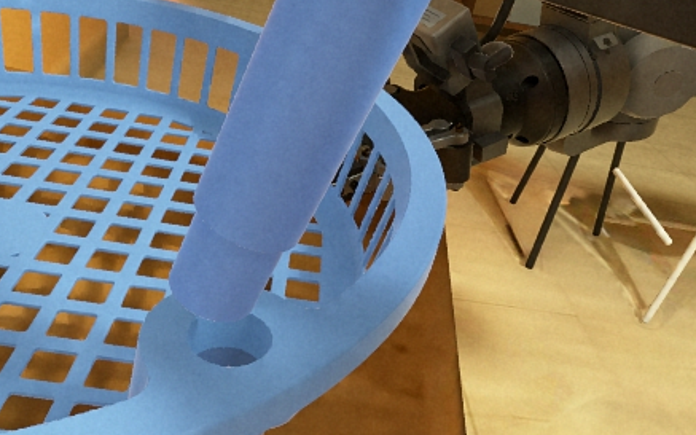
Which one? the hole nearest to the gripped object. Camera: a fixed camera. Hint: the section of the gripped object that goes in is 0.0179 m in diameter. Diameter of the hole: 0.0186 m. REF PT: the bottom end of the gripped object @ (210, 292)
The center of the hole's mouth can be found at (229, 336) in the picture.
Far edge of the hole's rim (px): (232, 308)
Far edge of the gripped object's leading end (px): (214, 265)
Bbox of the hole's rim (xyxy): [186, 308, 271, 366]
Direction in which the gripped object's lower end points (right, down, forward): [-0.43, 0.76, 0.48]
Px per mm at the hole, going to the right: 4.5
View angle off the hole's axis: 48°

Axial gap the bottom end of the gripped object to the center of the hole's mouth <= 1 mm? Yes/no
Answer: No
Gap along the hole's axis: 16.6 mm
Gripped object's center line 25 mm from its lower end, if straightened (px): (220, 183)
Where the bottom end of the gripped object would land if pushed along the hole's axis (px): (205, 353)

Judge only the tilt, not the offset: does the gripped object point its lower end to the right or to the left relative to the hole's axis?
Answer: Left

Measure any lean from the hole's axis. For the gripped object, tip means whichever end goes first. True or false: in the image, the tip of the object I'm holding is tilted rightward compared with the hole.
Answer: False

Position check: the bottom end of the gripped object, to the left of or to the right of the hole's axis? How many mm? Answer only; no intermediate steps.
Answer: 4.9 mm left

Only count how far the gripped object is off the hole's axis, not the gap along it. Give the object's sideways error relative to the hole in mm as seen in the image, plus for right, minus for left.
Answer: -4.9 mm

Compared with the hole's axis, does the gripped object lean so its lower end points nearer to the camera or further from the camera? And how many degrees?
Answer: 2° further

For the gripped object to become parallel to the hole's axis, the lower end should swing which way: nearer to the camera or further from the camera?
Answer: Nearer

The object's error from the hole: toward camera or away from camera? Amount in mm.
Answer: Toward camera, 6.2 mm.
